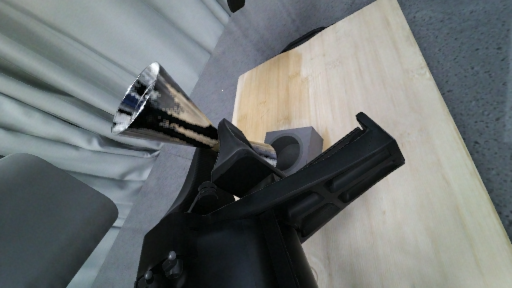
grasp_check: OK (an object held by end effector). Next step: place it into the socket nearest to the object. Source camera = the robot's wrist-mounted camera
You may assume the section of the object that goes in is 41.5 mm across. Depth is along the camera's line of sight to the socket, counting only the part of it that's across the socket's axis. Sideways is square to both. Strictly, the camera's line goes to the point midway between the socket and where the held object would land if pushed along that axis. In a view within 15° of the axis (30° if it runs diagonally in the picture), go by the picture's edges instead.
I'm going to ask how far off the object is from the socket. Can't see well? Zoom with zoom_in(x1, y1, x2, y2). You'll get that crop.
zoom_in(100, 40, 330, 270)
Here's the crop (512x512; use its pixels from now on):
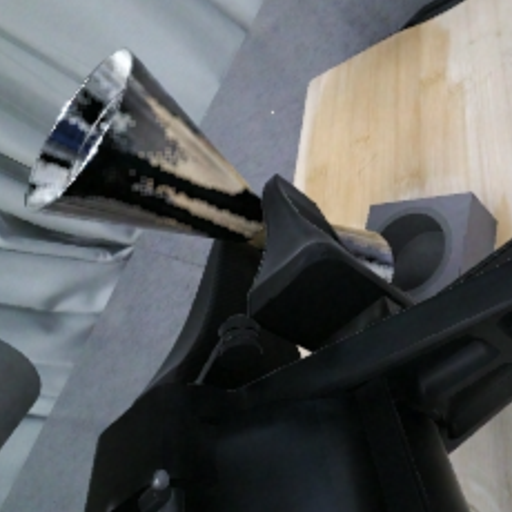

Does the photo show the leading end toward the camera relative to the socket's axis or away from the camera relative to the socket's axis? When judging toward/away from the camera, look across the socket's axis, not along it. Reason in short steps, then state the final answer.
Leading end at [351, 276], socket at [405, 251]
Gap along the axis ≈ 39.6 mm
Pushed straight in, it lands at [400, 305]
Its miss has a component of 26.5 px toward the camera
Scale that way ≈ 1.64 px/mm
Offset = 26.5 / 1.64 = 16.2 mm
Answer: toward

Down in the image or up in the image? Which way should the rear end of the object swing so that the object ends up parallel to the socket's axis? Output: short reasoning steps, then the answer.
Leading end at [351, 276]
50 mm back along its center line: [263, 228]
If it were straight, that would be at [265, 224]
The difference has a component of 4.3 px down in the image
At about 2.93 px/mm, that's 4.3 / 2.93 = 1.5 mm
Its rear end leans asin(1.5 / 50) = 2° that way, so its leading end points up in the image
Answer: up

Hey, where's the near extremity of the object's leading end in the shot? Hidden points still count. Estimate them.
[382, 300]

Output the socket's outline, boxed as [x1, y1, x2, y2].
[370, 213, 444, 292]

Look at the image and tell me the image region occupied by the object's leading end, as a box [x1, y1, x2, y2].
[313, 230, 393, 325]

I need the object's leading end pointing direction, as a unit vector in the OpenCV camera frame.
[0.61, 0.39, 0.69]

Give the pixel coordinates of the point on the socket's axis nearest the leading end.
[360, 216]
